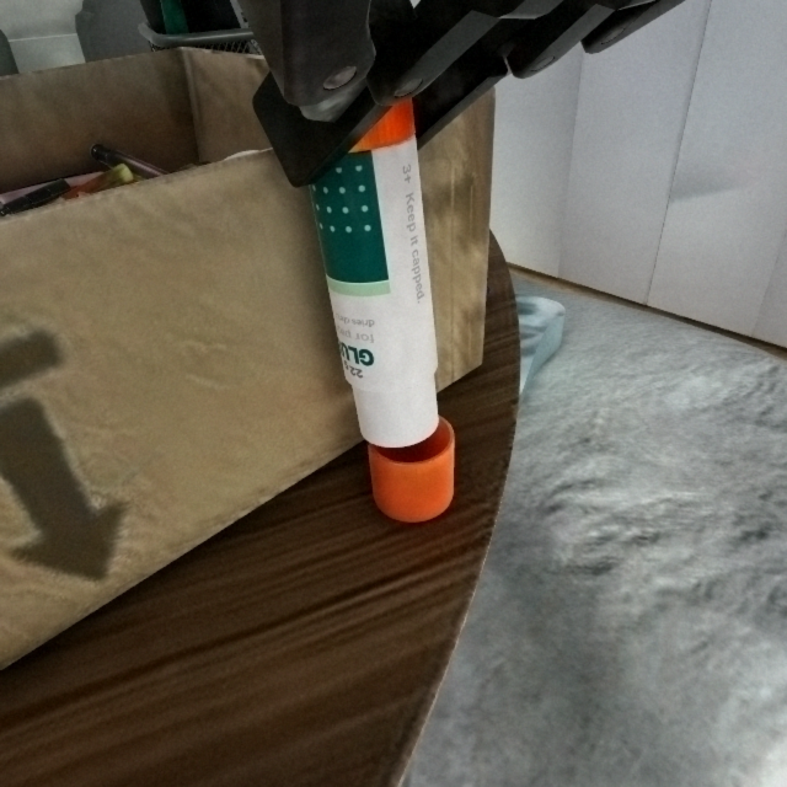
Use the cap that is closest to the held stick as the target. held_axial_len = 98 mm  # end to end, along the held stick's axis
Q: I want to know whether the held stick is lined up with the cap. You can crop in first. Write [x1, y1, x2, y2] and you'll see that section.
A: [190, 30, 630, 470]
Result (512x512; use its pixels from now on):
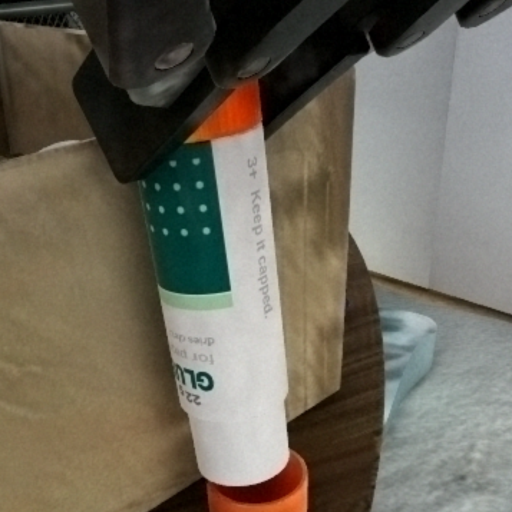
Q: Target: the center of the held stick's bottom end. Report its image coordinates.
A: [243, 458]
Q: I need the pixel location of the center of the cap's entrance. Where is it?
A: [256, 471]
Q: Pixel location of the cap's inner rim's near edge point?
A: [258, 503]
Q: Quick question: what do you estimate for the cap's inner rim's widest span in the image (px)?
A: 92 px
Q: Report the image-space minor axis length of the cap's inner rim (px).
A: 59 px
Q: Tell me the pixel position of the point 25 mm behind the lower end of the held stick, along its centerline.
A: [231, 372]
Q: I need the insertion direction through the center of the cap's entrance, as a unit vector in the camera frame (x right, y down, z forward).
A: [0.05, 0.80, 0.59]
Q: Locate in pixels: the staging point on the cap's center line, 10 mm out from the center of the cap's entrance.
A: [254, 441]
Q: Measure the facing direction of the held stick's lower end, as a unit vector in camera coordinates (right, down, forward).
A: [0.12, 0.84, 0.52]
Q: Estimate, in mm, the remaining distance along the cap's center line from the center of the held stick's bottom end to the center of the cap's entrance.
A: 4.5 mm
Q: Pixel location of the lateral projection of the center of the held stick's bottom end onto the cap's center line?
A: [255, 458]
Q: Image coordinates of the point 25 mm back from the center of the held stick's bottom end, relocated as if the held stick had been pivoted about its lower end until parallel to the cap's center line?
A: [238, 376]
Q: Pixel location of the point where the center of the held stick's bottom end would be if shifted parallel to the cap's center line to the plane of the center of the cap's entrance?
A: [244, 472]
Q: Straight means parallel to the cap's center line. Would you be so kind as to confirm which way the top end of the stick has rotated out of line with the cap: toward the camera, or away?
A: Away
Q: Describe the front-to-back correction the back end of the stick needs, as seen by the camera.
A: Leaning toward the camera
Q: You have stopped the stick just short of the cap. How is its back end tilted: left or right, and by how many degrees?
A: Left, 4°
